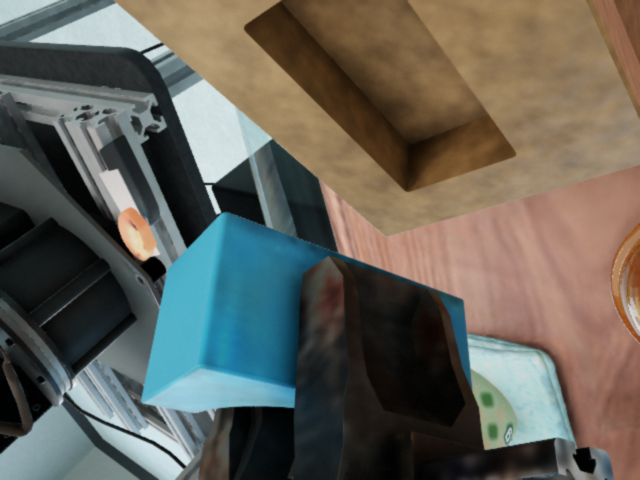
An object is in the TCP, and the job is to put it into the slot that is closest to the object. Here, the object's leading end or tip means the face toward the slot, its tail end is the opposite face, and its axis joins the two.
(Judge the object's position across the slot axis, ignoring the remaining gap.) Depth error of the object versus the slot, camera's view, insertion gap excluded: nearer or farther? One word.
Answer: farther

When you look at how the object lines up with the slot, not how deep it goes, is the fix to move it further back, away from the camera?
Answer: No

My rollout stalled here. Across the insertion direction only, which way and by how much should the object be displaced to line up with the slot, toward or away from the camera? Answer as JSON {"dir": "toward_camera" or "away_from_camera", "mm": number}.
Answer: {"dir": "toward_camera", "mm": 23.4}

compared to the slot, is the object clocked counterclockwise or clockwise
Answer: counterclockwise

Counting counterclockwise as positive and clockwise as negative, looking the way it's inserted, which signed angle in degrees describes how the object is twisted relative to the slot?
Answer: 17°

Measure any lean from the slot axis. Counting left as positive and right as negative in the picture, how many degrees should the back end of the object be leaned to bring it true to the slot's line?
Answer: 6°

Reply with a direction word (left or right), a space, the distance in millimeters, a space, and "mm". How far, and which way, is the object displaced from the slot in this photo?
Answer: left 10.1 mm

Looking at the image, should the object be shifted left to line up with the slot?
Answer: No

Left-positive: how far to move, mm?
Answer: -10.1 mm
